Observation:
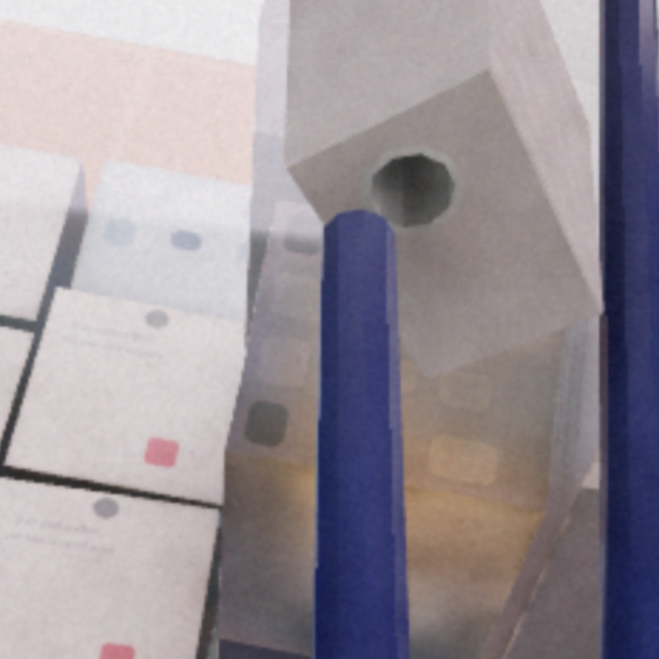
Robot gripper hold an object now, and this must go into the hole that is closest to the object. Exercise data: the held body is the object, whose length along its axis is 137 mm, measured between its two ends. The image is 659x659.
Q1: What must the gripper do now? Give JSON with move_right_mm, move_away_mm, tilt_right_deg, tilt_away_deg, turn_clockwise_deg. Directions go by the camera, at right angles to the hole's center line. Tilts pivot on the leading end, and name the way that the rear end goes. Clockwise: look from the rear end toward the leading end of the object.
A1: {"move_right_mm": 5.8, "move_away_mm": 3.7, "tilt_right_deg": -1, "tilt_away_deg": 1, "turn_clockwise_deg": 0}
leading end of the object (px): (357, 241)
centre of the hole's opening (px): (411, 191)
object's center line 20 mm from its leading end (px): (358, 393)
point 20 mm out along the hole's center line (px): (413, 336)
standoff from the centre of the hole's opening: 11 mm
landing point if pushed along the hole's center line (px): (358, 164)
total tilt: 1.3°
